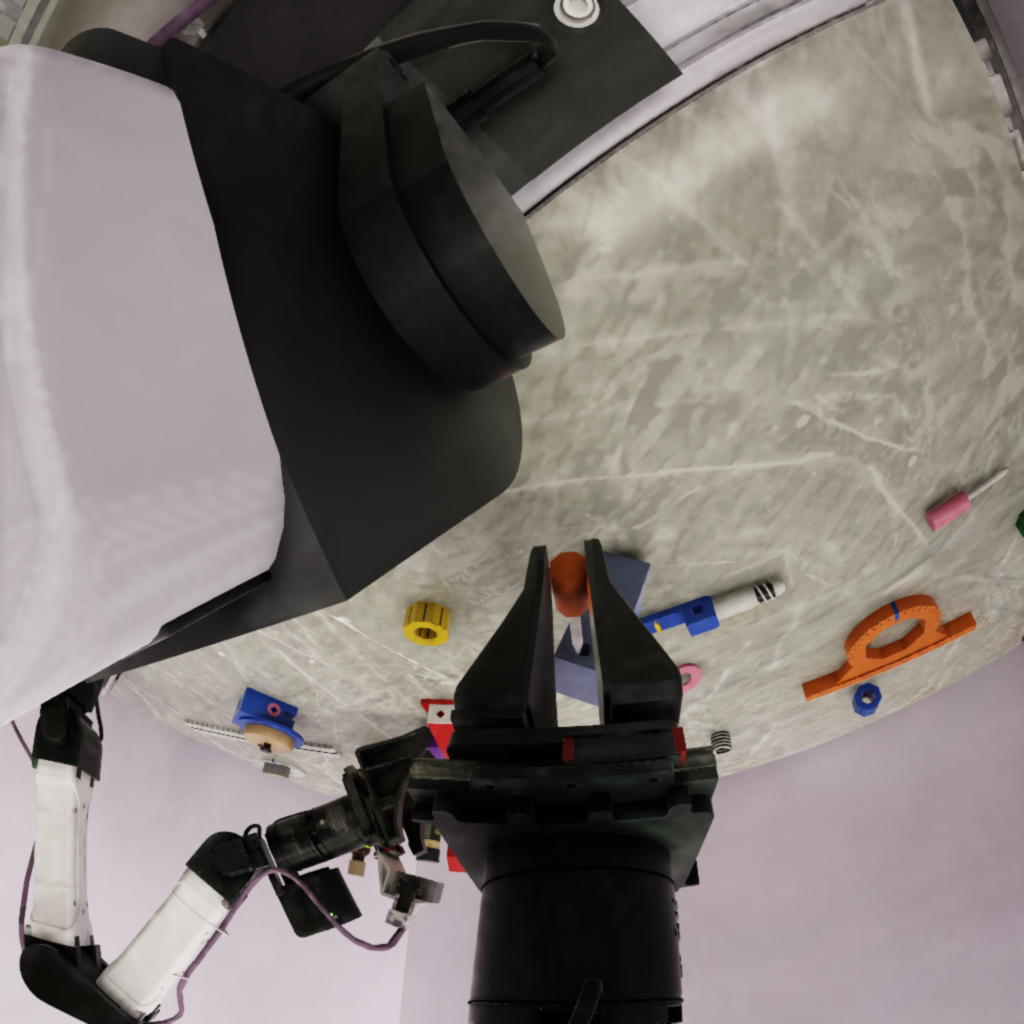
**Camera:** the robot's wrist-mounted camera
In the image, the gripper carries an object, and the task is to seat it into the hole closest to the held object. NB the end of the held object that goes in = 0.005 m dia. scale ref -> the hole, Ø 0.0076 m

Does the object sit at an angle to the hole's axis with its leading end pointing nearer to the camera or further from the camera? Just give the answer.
further
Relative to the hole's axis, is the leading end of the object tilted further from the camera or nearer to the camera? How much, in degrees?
further, 5°
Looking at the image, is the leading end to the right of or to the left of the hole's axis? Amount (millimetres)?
left, 2.9 mm
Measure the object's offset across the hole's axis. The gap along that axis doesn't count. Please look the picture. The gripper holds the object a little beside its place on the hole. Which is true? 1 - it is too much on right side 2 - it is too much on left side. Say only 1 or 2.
2
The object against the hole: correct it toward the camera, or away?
away
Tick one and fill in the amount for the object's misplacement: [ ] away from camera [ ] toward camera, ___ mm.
Toward camera, 3.4 mm
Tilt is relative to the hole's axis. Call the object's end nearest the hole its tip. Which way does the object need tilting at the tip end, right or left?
Left
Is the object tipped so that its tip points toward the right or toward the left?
Its tip points toward the right.
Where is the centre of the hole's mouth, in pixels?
(584, 649)
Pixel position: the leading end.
(578, 651)
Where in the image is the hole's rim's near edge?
(584, 656)
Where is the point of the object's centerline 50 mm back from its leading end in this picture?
(572, 600)
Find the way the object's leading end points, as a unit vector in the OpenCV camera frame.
[0.16, 0.65, 0.74]
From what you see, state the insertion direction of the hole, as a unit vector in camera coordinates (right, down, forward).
[0.08, 0.72, 0.69]
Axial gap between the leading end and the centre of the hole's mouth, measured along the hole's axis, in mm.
3.4 mm
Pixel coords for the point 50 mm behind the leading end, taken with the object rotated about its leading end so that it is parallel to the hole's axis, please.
(581, 591)
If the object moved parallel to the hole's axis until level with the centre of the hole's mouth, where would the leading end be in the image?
(578, 655)
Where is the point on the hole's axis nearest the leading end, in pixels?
(584, 646)
